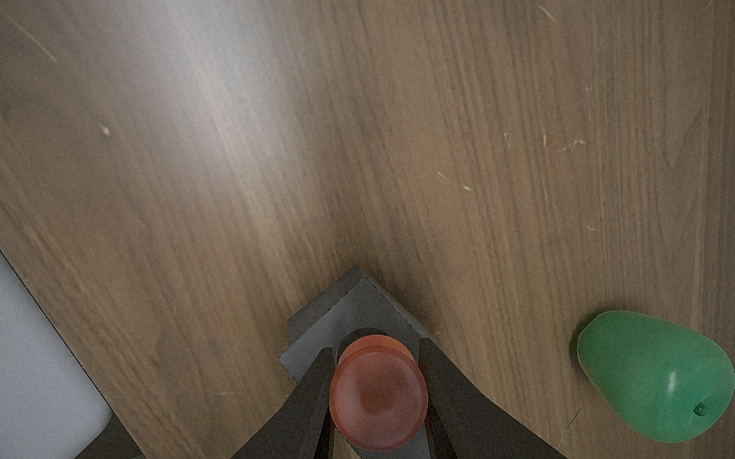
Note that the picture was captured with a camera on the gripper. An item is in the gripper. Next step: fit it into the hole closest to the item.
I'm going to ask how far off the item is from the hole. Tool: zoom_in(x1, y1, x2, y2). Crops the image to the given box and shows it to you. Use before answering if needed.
zoom_in(320, 299, 480, 459)
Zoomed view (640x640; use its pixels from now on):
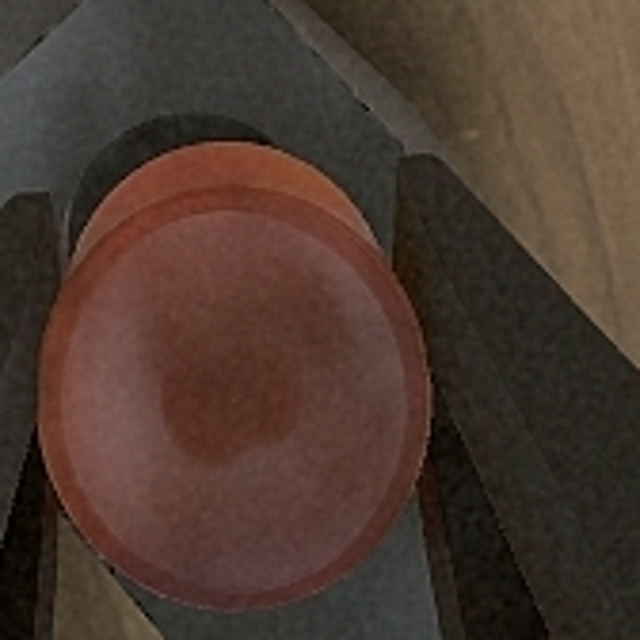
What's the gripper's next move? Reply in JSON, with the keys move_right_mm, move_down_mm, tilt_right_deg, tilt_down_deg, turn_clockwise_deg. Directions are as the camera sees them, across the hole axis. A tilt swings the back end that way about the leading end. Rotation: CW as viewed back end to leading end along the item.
{"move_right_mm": -2.6, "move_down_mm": 0.3, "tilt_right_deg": 1, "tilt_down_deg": -2, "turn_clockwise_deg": 0}
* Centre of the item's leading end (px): (227, 311)
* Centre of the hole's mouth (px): (193, 251)
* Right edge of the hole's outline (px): (326, 250)
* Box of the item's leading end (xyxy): [63, 141, 391, 489]
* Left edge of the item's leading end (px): (63, 311)
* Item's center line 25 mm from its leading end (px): (233, 396)
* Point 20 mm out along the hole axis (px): (194, 284)
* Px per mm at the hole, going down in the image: 10.0
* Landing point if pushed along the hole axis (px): (217, 248)
